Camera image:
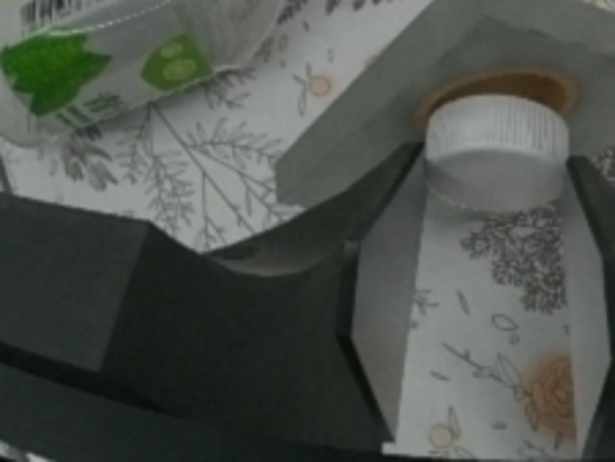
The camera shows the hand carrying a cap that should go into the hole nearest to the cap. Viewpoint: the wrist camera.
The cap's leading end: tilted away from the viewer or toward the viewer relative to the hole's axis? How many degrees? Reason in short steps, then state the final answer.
Leading end at (497, 134)
10 mm back along its center line: (495, 172)
If it were straight, that would be at (506, 173)
The difference has a component of 2.2 px toward the viewer
At about 1.53 px/mm, that's 2.2 / 1.53 = 1.4 mm
Its rear end leans asin(1.4 / 10) = 8° that way, so its leading end points away from the viewer
Answer: Away, 8°

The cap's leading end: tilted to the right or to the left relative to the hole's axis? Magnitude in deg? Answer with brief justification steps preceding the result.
Leading end at (497, 134)
10 mm back along its center line: (495, 172)
If it were straight, that would be at (506, 173)
The difference has a component of 9.7 px to the left
At about 4.43 px/mm, that's 9.7 / 4.43 = 2.2 mm
Its rear end leans asin(2.2 / 10) = 13° that way, so its leading end points to the right
Answer: Right, 13°

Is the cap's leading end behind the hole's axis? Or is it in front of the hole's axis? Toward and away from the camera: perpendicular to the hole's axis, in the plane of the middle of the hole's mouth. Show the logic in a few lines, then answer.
Leading end at (497, 134), hole at (496, 110)
Gap along the axis ≈ 4.5 mm
Pushed straight in, it lands at (494, 117)
Its miss has a component of 5.6 px away from the viewer
Scale that way ≈ 1.83 px/mm
Offset = 5.6 / 1.83 = 3.1 mm
Answer: Behind

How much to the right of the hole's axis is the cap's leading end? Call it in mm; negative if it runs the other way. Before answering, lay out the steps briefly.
Leading end at (497, 134), hole at (496, 110)
Gap along the axis ≈ 4.5 mm
Pushed straight in, it lands at (494, 117)
Its miss has a component of 3.7 px to the left
Scale that way ≈ 4.27 px/mm
Offset = 3.7 / 4.27 = 0.9 mm
Answer: -0.9
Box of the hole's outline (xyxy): [425, 74, 567, 141]
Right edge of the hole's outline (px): (567, 96)
